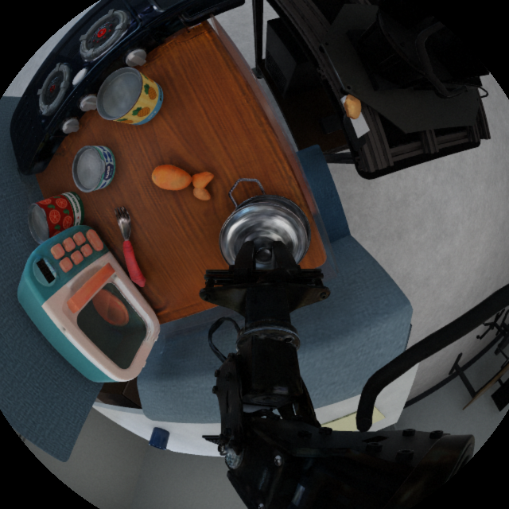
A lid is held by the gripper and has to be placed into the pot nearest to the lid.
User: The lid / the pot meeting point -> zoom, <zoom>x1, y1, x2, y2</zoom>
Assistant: <zoom>170, 160, 330, 320</zoom>
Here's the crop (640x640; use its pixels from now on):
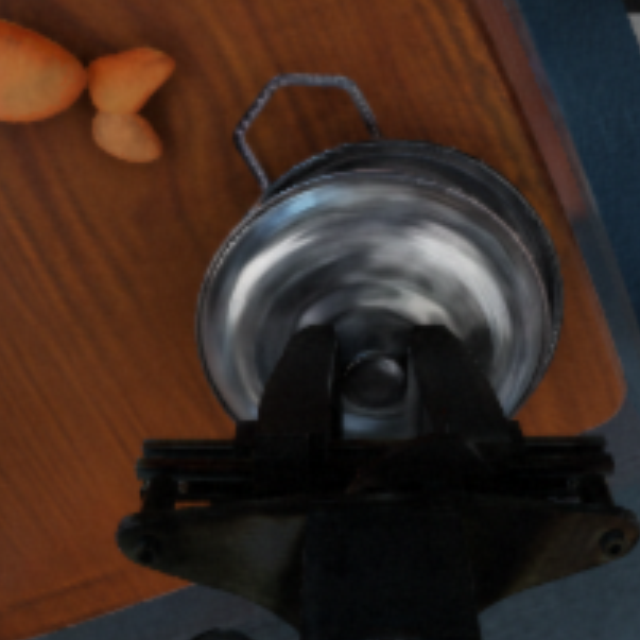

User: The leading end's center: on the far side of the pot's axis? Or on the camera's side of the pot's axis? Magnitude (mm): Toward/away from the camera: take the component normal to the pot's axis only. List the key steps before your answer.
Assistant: Leading end at (375, 335), pot at (392, 313)
Gap along the axis ≈ 14.6 mm
Pushed straight in, it lands at (374, 316)
Its miss has a component of 2.5 px away from the camera
Scale that way ≈ 3.28 px/mm
Offset = 2.5 / 3.28 = 0.8 mm
So: 0.8 mm to the far side

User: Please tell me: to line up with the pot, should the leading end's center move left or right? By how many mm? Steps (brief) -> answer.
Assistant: Leading end at (375, 335), pot at (392, 313)
Gap along the axis ≈ 14.6 mm
Pushed straight in, it lands at (374, 316)
Its miss has a component of 18.1 px left
Scale that way ≈ 3.5 px/mm
Offset = 18.1 / 3.5 = 5.2 mm
So: 5.2 mm right

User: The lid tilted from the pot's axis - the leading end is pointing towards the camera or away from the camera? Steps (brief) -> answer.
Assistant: Leading end at (375, 335)
20 mm back along its center line: (376, 376)
If it were straight, that would be at (377, 365)
The difference has a component of 10.8 px away from the camera
At about 3.68 px/mm, that's 10.8 / 3.68 = 2.9 mm
Its rear end leans asin(2.9 / 20) = 8° that way, so its leading end points towards the camera
So: Towards
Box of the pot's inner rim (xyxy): [224, 144, 556, 458]
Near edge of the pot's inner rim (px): (379, 144)
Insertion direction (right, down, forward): [0.03, -0.42, 0.91]
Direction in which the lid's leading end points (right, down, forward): [0.03, -0.55, 0.84]
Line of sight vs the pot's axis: 20°
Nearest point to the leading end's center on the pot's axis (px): (394, 331)
